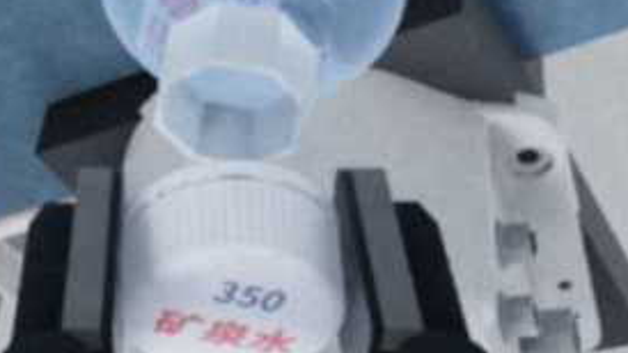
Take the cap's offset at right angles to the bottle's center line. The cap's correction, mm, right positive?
-2.2 mm
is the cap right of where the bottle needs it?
yes
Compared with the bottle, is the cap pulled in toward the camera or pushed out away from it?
Pulled in
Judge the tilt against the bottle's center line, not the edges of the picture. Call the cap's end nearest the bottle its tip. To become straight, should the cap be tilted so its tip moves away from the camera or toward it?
It should be tilted so its tip moves toward the camera.
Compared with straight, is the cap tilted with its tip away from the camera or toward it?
It's tilted with its tip away from the camera.
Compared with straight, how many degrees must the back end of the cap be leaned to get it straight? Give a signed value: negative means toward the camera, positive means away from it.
+3°
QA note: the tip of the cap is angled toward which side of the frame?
Left
